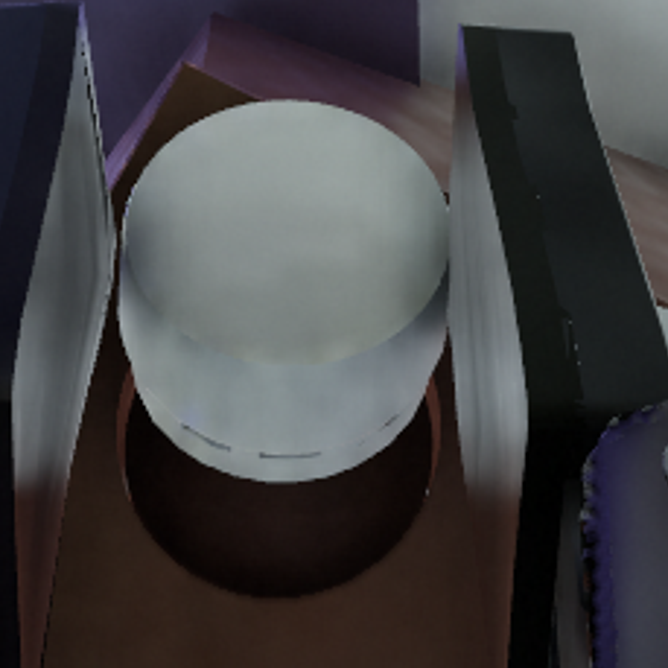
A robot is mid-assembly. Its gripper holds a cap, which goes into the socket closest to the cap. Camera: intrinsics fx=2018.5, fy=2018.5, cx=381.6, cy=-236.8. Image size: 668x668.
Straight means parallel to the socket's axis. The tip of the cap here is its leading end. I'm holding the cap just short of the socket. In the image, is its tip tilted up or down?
Down
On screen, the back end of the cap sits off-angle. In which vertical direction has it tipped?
Up
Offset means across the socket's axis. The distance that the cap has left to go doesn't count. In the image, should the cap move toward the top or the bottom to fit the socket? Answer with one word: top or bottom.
bottom
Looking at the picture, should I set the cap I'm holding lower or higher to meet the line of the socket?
lower
